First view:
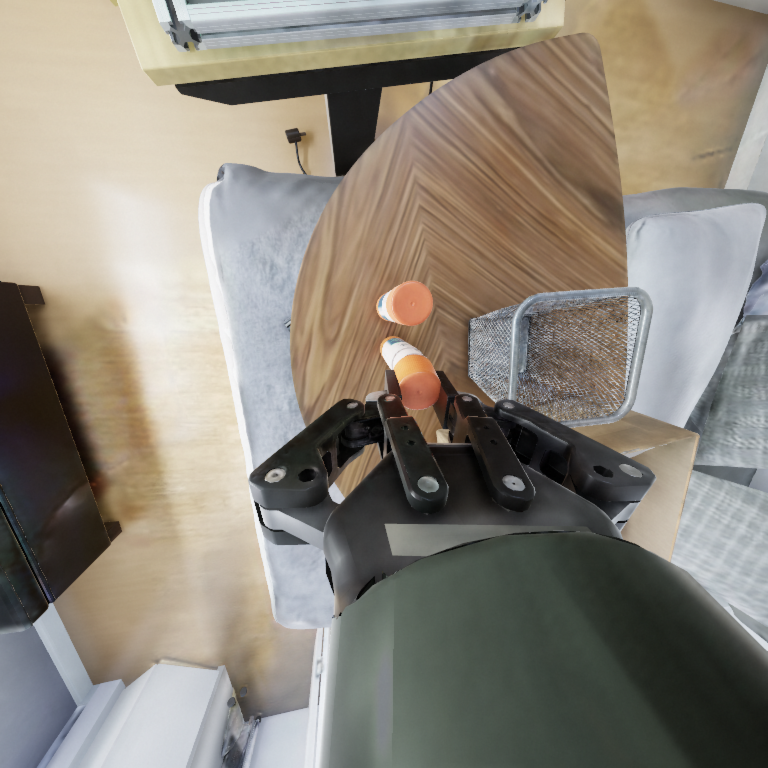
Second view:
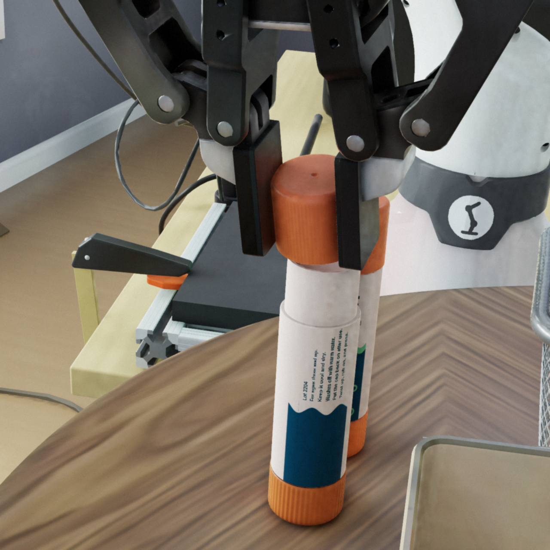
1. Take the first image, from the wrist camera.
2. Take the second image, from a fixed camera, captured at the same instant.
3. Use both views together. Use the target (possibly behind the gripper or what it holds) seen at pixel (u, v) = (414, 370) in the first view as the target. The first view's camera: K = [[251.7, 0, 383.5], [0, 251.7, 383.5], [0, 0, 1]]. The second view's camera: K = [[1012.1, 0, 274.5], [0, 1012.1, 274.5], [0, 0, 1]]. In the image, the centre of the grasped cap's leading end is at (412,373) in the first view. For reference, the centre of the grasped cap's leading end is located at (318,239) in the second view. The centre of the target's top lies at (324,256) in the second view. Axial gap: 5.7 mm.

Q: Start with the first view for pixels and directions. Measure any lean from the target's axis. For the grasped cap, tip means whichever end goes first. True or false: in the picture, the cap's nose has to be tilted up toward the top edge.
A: False
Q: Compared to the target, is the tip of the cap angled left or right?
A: Right.
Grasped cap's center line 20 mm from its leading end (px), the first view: (418,388)
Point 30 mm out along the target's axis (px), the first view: (426,381)
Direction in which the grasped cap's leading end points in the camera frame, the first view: [-0.06, -0.49, 0.87]
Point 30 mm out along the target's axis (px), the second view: (331,168)
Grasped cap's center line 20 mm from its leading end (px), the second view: (315,187)
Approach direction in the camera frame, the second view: [-0.05, 0.90, 0.43]
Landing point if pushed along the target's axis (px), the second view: (317,256)
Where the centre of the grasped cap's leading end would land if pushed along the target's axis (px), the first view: (411,371)
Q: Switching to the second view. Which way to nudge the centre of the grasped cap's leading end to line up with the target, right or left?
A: Right
